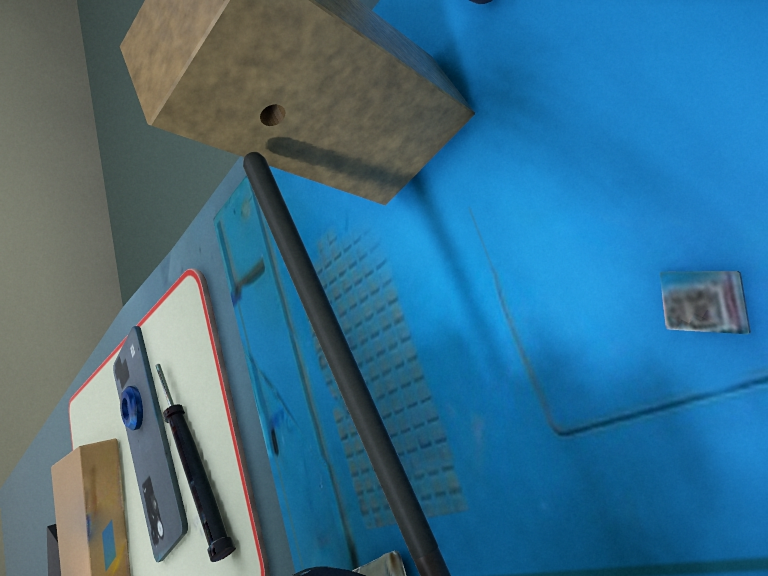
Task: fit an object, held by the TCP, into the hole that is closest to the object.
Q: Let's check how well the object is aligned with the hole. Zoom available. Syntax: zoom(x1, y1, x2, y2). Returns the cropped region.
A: zoom(160, 90, 350, 280)
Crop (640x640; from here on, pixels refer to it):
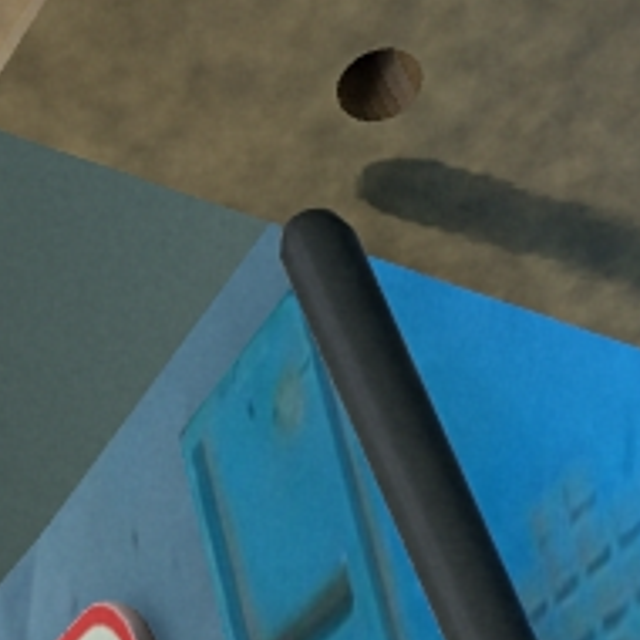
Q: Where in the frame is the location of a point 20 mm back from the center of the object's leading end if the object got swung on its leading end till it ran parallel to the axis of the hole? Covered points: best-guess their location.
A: [391, 399]
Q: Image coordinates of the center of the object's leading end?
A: [305, 216]
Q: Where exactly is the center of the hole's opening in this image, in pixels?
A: [380, 85]
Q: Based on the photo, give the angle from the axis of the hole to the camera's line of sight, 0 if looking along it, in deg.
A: 44°
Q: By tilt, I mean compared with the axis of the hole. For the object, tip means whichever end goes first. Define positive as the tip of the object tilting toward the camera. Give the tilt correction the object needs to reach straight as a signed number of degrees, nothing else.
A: -12
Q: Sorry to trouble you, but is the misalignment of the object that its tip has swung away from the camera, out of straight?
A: No
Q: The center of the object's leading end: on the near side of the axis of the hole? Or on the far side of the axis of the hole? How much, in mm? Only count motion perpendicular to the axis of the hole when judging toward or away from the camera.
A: far side, 2.4 mm
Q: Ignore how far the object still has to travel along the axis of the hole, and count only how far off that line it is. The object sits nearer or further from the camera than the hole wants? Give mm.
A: Further, 2.4 mm.
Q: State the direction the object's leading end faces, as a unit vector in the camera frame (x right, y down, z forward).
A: [-0.42, -0.88, 0.24]
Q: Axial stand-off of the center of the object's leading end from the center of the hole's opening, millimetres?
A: 7.0 mm
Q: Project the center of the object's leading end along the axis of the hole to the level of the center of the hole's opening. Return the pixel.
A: [277, 157]
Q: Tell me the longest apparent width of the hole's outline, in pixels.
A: 90 px
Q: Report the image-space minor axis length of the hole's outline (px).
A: 69 px
